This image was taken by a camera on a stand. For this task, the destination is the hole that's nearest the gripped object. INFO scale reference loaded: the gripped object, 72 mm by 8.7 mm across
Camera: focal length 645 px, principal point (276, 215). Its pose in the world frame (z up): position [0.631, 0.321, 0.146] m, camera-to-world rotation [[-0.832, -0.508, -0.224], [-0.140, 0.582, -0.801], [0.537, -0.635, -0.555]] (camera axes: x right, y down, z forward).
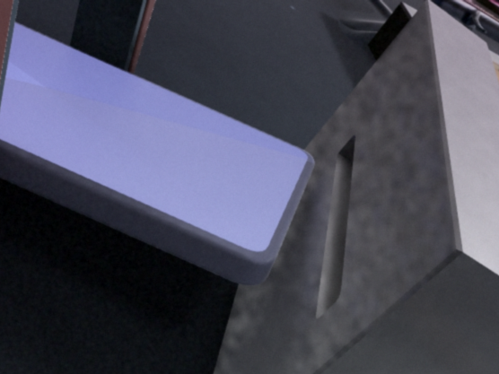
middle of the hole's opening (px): (338, 212)
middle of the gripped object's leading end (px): (294, 213)
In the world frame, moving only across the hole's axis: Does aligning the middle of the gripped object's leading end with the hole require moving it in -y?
no
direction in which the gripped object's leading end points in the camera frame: [0.91, 0.41, -0.01]
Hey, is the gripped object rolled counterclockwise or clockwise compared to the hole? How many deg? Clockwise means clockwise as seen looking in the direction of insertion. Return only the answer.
counterclockwise, 7°
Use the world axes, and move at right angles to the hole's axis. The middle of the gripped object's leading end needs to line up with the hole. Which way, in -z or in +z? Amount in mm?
+z, 11 mm
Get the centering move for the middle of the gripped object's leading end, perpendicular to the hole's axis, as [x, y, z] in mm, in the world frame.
[0.0, 4.4, 10.6]
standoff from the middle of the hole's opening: 8 mm
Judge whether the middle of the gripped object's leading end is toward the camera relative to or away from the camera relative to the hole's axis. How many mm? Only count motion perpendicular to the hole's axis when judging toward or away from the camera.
away, 9 mm
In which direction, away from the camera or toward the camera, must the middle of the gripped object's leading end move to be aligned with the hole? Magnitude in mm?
toward, 9 mm
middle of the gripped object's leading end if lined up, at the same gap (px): (314, 197)
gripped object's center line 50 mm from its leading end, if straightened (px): (133, 114)
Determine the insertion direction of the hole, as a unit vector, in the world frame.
[-1.00, 0.00, 0.00]
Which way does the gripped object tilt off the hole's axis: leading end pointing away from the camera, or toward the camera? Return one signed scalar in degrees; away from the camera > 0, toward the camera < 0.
-13
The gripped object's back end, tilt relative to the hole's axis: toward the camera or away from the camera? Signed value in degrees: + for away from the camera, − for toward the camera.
13
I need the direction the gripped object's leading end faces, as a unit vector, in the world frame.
[-0.96, 0.12, 0.24]
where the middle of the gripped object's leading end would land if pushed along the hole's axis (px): (316, 227)
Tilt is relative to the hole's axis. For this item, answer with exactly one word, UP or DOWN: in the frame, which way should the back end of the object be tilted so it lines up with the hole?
UP
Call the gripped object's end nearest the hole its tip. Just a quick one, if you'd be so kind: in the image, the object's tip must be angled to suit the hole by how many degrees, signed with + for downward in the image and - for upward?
+8°
